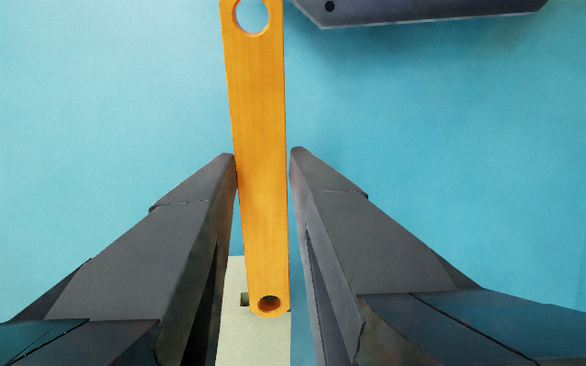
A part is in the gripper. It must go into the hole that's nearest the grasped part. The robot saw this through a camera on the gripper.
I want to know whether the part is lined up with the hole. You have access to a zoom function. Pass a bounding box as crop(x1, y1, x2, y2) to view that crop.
crop(170, 180, 340, 350)
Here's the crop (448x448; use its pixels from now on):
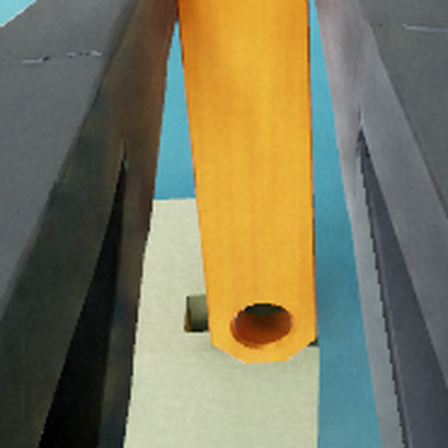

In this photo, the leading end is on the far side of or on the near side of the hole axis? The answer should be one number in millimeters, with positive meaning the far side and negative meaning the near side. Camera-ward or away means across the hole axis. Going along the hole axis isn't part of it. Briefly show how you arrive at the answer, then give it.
Leading end at (265, 345), hole at (235, 311)
Gap along the axis ≈ 2.1 mm
Pushed straight in, it lands at (265, 355)
Its miss has a component of 46.2 px to the near side
Scale that way ≈ 5.89 px/mm
Offset = 46.2 / 5.89 = 7.8 mm
Answer: -7.8

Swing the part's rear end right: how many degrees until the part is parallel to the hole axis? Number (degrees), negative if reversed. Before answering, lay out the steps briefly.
Leading end at (265, 345)
50 mm back along its center line: (245, 33)
If it were straight, that would be at (256, 51)
The difference has a component of 9.1 px left
At about 9.16 px/mm, that's 9.1 / 9.16 = 1.0 mm
Its rear end leans asin(1.0 / 50) = 1° that way, so its leading end points right
Answer: +1

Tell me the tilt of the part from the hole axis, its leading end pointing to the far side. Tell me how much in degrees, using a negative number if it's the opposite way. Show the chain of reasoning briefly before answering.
Leading end at (265, 345)
50 mm back along its center line: (245, 33)
If it were straight, that would be at (256, 51)
The difference has a component of 20.3 px to the far side
At about 5.22 px/mm, that's 20.3 / 5.22 = 3.9 mm
Its rear end leans asin(3.9 / 50) = 4° that way, so its leading end points to the near side
Answer: -4

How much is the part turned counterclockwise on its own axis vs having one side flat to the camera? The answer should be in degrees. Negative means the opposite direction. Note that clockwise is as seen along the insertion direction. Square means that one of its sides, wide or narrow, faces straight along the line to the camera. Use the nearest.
-3

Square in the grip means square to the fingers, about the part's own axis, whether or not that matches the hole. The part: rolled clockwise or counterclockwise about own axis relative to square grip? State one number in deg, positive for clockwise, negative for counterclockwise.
+3

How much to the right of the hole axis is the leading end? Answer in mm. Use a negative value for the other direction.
+3.9

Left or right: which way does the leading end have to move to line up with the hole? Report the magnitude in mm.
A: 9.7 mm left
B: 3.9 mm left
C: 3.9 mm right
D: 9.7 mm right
B

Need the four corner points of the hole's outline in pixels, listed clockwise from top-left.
(186, 295), (285, 291), (287, 328), (183, 332)

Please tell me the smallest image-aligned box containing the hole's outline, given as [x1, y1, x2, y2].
[183, 291, 287, 332]

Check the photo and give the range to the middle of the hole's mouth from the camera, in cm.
14.0 cm

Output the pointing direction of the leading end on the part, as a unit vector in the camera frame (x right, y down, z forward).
[0.01, 0.88, 0.48]

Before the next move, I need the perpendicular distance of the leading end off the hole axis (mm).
8.8
